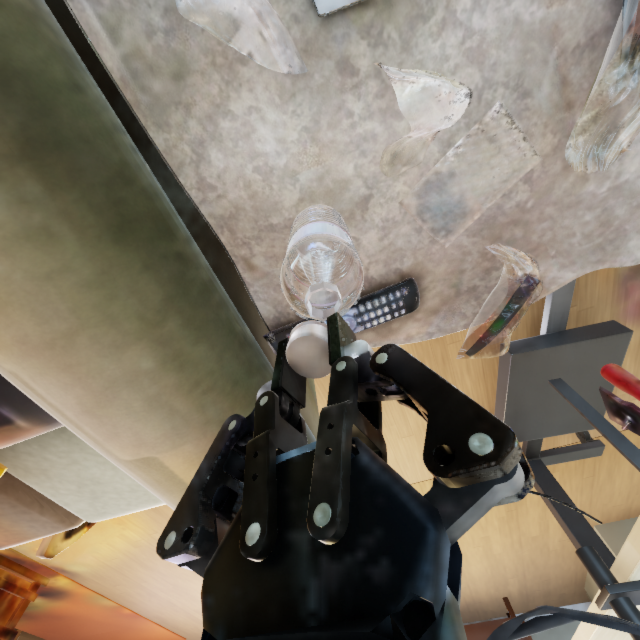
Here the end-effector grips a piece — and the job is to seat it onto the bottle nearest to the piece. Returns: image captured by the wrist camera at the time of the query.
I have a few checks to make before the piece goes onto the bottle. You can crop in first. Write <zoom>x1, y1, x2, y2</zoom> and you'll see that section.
<zoom>250, 280, 370, 400</zoom>
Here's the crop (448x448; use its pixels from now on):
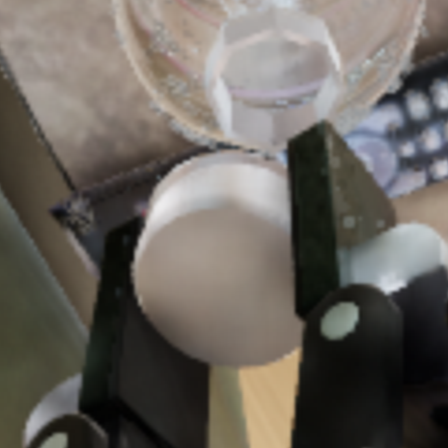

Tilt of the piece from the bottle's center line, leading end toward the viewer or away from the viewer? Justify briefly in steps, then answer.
Leading end at (242, 240)
10 mm back along its center line: (228, 275)
If it were straight, that would be at (243, 280)
The difference has a component of 4.7 px toward the viewer
At about 5.65 px/mm, that's 4.7 / 5.65 = 0.8 mm
Its back end leans asin(0.8 / 10) = 5° that way, so its leading end points away from the viewer
Answer: Away

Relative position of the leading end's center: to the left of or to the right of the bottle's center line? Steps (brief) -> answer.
Leading end at (242, 240), bottle at (275, 91)
Gap along the axis ≈ 36.0 mm
Pushed straight on, it lands at (239, 124)
Its miss has a component of 38.4 px to the left
Scale that way ≈ 5.67 px/mm
Offset = 38.4 / 5.67 = 6.8 mm
Answer: Left

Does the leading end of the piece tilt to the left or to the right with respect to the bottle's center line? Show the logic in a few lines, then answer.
Leading end at (242, 240)
10 mm back along its center line: (228, 275)
If it were straight, that would be at (243, 280)
The difference has a component of 15.1 px to the left
At about 7.0 px/mm, that's 15.1 / 7.0 = 2.2 mm
Its back end leans asin(2.2 / 10) = 13° that way, so its leading end points to the right
Answer: Right

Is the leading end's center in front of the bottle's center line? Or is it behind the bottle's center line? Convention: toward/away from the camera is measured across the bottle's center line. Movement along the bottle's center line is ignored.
Behind
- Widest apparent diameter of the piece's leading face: 200 px
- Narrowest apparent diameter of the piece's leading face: 169 px
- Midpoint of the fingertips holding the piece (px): (248, 215)
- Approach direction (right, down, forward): [-0.03, -0.50, 0.86]
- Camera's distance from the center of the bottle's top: 20.1 cm
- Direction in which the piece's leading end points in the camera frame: [0.19, -0.43, 0.88]
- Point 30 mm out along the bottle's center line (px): (283, 182)
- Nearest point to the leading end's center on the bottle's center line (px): (285, 204)
